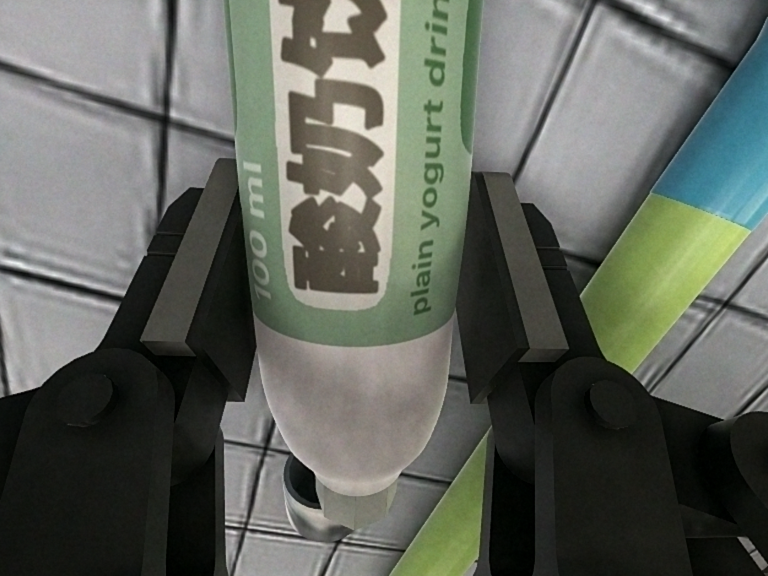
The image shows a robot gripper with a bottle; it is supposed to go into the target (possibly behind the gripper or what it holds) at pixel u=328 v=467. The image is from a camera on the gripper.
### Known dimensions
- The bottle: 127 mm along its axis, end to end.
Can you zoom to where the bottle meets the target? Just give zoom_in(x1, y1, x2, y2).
zoom_in(140, 106, 610, 576)
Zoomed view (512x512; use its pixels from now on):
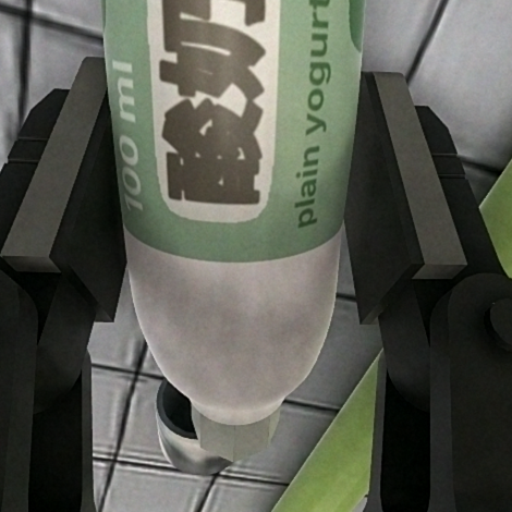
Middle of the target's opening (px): (204, 393)
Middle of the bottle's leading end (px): (235, 418)
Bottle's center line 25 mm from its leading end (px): (237, 333)
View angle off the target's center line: 37°
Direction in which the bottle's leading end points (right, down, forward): [-0.04, 0.92, 0.39]
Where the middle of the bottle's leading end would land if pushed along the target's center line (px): (235, 434)
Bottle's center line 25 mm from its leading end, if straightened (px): (235, 339)
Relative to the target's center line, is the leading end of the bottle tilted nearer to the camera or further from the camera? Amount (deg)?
4° nearer
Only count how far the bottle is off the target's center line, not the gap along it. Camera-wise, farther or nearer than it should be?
Nearer
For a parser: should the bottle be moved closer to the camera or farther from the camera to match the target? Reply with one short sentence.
It should be moved farther from the camera.
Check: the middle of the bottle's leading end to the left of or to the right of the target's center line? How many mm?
7 mm right
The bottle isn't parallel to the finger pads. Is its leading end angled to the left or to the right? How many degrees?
1° right
